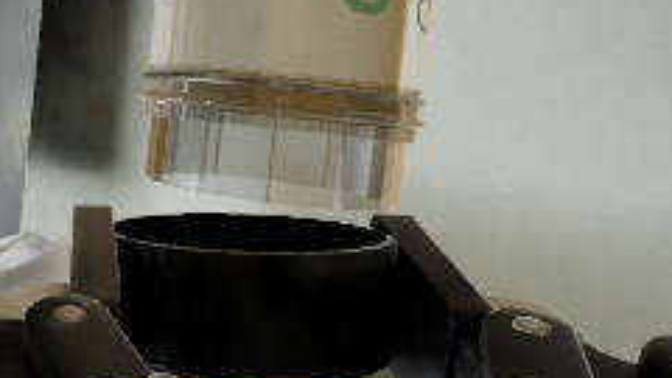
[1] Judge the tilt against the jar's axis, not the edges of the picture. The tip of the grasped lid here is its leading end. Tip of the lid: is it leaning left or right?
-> Left.
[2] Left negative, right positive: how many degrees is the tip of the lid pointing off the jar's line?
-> -5°
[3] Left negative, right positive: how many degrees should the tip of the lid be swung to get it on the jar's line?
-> 5°
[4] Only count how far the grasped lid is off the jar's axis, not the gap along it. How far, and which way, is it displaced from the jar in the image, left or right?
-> 3.2 mm left
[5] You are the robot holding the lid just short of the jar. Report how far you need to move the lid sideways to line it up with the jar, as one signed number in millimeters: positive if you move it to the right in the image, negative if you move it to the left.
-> +3.2 mm
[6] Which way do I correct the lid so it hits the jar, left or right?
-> right
